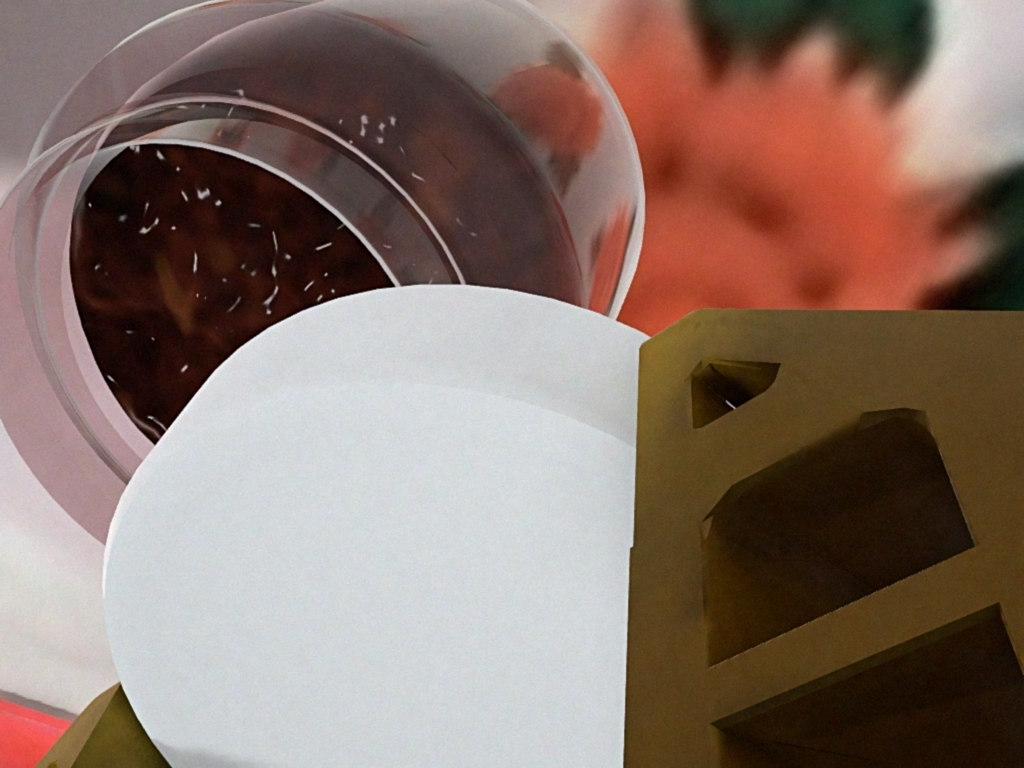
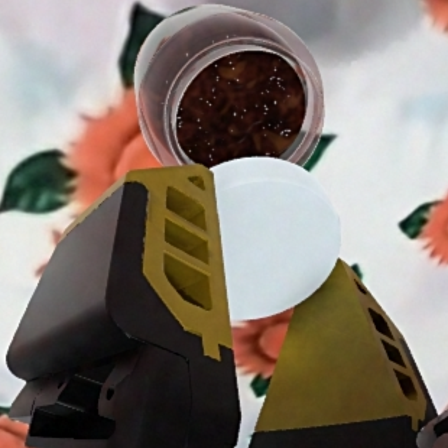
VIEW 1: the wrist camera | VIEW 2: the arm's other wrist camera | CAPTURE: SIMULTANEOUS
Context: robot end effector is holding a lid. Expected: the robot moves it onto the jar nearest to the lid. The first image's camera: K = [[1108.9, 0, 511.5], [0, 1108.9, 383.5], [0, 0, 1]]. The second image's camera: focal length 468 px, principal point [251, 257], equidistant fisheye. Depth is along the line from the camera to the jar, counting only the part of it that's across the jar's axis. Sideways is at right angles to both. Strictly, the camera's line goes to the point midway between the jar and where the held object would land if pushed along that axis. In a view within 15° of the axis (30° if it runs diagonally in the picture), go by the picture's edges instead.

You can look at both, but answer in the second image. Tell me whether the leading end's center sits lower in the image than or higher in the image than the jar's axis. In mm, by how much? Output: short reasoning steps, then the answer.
Leading end at [248, 235], jar at [250, 123]
Gap along the axis ≈ 12.9 mm
Pushed straight on, it lands at [238, 215]
Its miss has a component of 90.5 px toward the bottom of the picture
Scale that way ≈ 2.76 px/mm
Offset = 90.5 / 2.76 = 32.8 mm
=> 32.8 mm lower

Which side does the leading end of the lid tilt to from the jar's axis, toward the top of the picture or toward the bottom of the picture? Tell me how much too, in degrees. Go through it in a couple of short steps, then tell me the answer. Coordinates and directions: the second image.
Leading end at [248, 235]
10 mm back along its center line: [255, 255]
If it were straight, that would be at [257, 253]
The difference has a component of 2.1 px toward the bottom of the picture
At about 2.68 px/mm, that's 2.1 / 2.68 = 0.8 mm
Its back end leans asin(0.8 / 10) = 5° that way, so its leading end points toward the top of the picture
=> 5° up

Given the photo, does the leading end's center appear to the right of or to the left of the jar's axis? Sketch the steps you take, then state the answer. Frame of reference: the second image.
Leading end at [248, 235], jar at [250, 123]
Gap along the axis ≈ 12.9 mm
Pushed straight on, it lands at [238, 215]
Its miss has a component of 13.0 px to the left
Scale that way ≈ 2.98 px/mm
Offset = 13.0 / 2.98 = 4.4 mm
=> left

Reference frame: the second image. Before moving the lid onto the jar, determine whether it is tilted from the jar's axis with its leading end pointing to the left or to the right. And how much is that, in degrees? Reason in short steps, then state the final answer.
Leading end at [248, 235]
10 mm back along its center line: [255, 255]
If it were straight, that would be at [257, 253]
The difference has a component of 2.4 px to the left
At about 3.2 px/mm, that's 2.4 / 3.2 = 0.7 mm
Its back end leans asin(0.7 / 10) = 4° that way, so its leading end points to the right
=> 4° right
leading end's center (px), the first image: [482, 597]
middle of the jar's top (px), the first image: [200, 389]
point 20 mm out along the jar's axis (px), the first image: [74, 493]
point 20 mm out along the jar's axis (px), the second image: [270, 147]
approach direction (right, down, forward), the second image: [-0.28, -0.56, 0.78]
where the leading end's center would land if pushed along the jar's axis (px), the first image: [522, 516]

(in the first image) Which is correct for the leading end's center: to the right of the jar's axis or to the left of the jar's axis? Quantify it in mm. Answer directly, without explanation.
31.0 mm right

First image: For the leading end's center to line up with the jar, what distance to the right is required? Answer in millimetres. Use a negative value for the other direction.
-31.0
